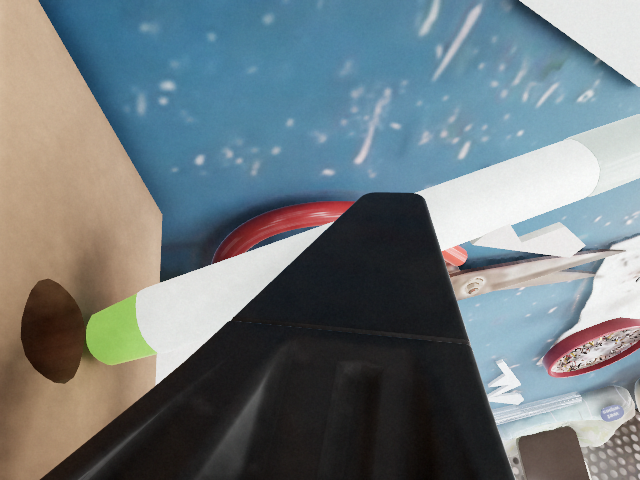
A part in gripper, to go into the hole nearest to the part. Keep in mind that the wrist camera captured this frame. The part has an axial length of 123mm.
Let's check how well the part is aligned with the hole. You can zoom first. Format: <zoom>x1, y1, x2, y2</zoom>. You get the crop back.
<zoom>0, 90, 390, 480</zoom>
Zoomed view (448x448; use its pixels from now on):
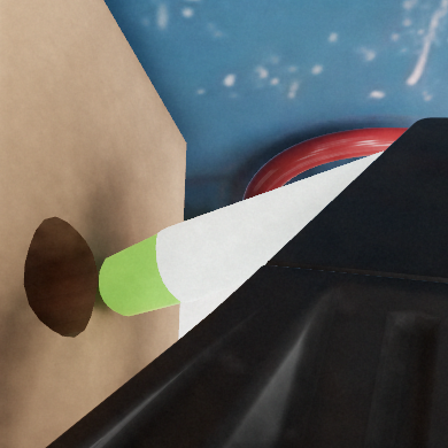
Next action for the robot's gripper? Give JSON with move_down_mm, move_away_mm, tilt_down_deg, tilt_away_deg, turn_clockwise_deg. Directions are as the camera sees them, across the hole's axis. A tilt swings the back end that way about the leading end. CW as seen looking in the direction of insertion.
{"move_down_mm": -3.3, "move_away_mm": -8.4, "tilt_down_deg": 8, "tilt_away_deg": 1, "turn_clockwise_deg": 0}
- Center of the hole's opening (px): [65, 276]
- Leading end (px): [113, 288]
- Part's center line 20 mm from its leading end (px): [235, 244]
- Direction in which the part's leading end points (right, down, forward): [-0.94, 0.34, -0.07]
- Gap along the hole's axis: 2.1 mm
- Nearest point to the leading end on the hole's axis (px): [80, 272]
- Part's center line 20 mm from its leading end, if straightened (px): [239, 260]
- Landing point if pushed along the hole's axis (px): [99, 291]
